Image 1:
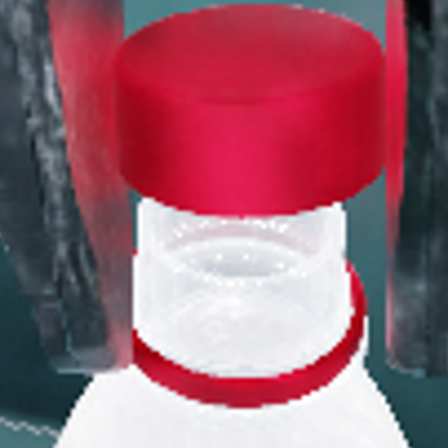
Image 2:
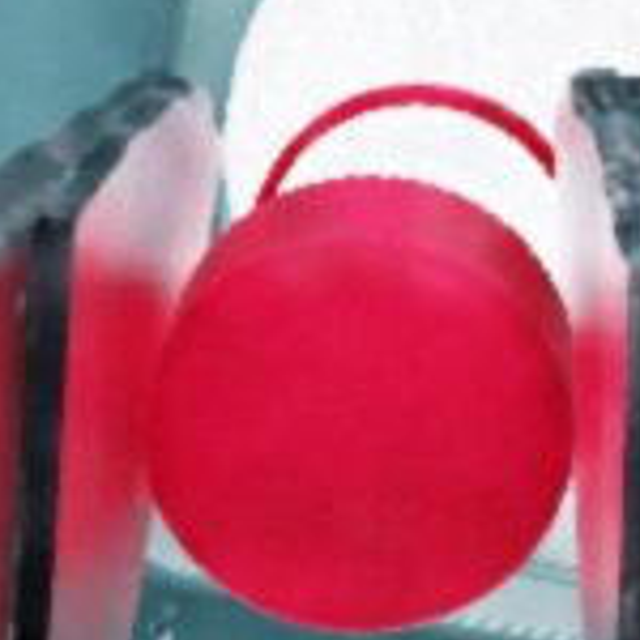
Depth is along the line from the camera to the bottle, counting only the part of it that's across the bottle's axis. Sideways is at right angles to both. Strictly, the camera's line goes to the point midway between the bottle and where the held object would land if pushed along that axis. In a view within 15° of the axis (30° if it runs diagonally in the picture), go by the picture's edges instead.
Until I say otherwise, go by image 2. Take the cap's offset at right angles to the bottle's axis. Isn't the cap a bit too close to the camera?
No
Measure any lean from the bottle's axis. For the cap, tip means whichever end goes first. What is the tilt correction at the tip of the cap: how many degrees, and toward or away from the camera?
6° away from the camera
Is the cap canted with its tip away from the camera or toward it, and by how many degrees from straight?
Tip toward the camera, 6°
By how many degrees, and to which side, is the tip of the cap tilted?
7° to the left
